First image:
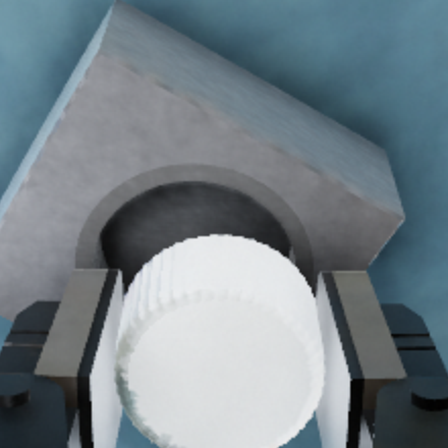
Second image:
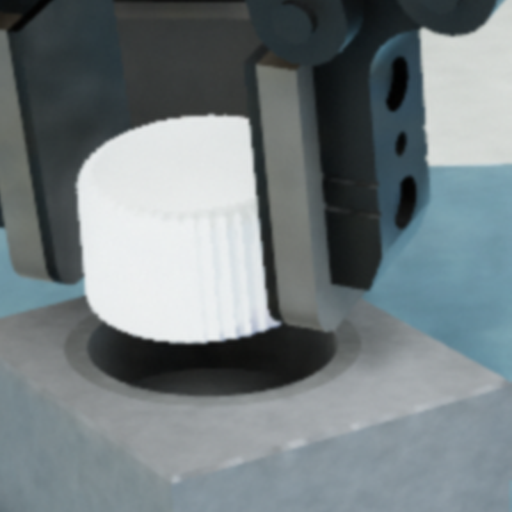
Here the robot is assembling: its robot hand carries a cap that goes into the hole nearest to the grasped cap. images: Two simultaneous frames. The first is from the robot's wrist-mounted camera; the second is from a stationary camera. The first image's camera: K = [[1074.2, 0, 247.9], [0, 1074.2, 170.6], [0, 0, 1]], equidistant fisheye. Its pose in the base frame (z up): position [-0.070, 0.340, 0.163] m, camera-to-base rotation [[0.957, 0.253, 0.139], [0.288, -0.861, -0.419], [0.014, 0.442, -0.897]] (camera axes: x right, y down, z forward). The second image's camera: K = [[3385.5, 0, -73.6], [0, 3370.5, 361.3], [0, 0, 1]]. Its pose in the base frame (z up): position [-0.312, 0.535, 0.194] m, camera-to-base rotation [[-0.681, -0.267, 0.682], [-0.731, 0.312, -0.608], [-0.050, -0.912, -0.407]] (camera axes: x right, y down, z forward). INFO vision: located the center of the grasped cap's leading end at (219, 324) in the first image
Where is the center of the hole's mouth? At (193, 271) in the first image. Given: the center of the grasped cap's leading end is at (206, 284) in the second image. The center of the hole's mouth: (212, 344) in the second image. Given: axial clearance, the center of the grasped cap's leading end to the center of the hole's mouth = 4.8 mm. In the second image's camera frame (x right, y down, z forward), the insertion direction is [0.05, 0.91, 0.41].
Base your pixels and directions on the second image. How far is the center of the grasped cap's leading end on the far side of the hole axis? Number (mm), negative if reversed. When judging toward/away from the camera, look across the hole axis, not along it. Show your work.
The second image: leading end at (206, 284), hole at (212, 344)
The first image: leading end at (219, 324), hole at (193, 271)
Let g be the gap along the axis, d the offset away from the second image's camera, and s the offset to the right in the second image
s ≈ -0.6 mm
In the second image it looks 7.4 mm out along the axis: 0.91 g + 0.41 d = 7.4
In the first image it looks 4.3 mm across the axis (right is positive): 0.51 d - 0.86 s = 4.3
Solving: g = 4.8 mm, d = 7.4 mm
So: +7.4

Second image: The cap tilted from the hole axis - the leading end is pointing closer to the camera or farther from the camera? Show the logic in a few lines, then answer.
If it were straight, the cap would be seen about 67° from end-on
It's seen about 61° from end-on
Its rear end leans 67 - 61 = 6° closer to the camera, so its leading end points farther from the camera
So: farther

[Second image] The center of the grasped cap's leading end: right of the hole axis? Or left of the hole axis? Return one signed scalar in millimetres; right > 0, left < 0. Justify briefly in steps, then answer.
Leading end at (206, 284), hole at (212, 344)
Gap along the axis ≈ 4.8 mm
Pushed straight in, it lands at (206, 320)
Its miss has a component of 4.9 px left
Scale that way ≈ 8.11 px/mm
Offset = 4.9 / 8.11 = 0.6 mm
So: -0.6
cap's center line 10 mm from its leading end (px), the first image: (219, 357)
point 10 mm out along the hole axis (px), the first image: (191, 308)
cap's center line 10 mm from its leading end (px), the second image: (199, 213)
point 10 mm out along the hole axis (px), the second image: (210, 269)
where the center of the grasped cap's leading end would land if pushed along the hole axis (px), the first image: (219, 306)
